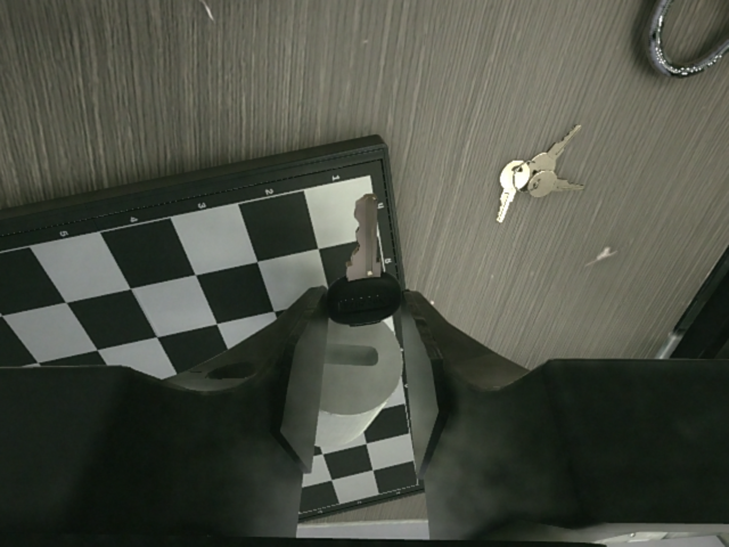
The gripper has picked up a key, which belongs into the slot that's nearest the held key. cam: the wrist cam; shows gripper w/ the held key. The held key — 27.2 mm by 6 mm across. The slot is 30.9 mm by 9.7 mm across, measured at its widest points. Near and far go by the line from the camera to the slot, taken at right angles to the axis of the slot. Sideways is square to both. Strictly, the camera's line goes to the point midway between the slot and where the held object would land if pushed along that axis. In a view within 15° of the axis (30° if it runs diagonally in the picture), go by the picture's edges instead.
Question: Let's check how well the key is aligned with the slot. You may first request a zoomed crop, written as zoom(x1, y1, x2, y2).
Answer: zoom(250, 140, 530, 420)
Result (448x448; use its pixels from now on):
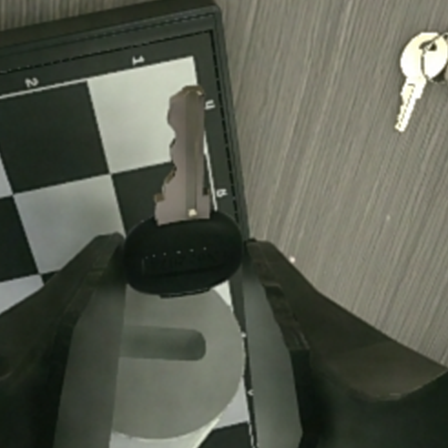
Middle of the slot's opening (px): x=151, y=342
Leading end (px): x=182, y=287
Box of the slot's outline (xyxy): [94, 323, 206, 361]
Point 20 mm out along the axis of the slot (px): x=166, y=308
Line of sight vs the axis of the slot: 27°
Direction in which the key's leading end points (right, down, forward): [0.00, 0.59, 0.81]
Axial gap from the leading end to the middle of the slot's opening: 30 mm
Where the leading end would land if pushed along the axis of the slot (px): x=157, y=342
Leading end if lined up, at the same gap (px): x=175, y=287
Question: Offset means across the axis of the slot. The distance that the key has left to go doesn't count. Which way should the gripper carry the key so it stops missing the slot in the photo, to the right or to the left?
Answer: It should carry it to the left.
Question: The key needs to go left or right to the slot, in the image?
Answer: Left
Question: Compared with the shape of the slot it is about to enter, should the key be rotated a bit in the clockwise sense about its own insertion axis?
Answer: Yes
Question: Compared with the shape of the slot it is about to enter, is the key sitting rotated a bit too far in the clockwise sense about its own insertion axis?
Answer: No
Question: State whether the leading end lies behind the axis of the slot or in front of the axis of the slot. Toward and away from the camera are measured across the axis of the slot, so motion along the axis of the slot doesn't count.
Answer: Behind
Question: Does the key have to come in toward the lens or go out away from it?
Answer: in
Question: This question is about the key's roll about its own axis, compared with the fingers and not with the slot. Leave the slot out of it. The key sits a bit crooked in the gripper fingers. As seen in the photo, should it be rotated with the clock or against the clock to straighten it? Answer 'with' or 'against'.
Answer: with
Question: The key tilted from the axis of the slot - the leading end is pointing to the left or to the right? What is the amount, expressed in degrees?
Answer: Right, 12°
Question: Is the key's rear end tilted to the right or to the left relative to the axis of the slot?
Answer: Left
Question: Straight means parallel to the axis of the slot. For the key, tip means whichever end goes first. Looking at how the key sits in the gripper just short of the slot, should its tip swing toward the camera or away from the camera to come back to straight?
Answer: Its tip should swing 5° toward the camera.
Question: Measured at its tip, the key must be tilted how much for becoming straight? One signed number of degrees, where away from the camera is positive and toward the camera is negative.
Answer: -5°
